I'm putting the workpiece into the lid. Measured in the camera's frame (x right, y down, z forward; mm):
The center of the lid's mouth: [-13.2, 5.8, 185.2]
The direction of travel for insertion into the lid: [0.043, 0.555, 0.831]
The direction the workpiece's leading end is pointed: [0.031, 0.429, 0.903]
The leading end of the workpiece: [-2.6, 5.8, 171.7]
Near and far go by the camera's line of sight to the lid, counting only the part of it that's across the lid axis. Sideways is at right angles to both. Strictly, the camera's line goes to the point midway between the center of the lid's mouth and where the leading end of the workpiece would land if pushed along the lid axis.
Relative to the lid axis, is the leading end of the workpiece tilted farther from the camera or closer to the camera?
Farther
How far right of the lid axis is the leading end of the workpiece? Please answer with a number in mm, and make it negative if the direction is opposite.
10
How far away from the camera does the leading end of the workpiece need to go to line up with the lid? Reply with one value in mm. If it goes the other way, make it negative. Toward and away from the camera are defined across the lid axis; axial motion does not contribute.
9
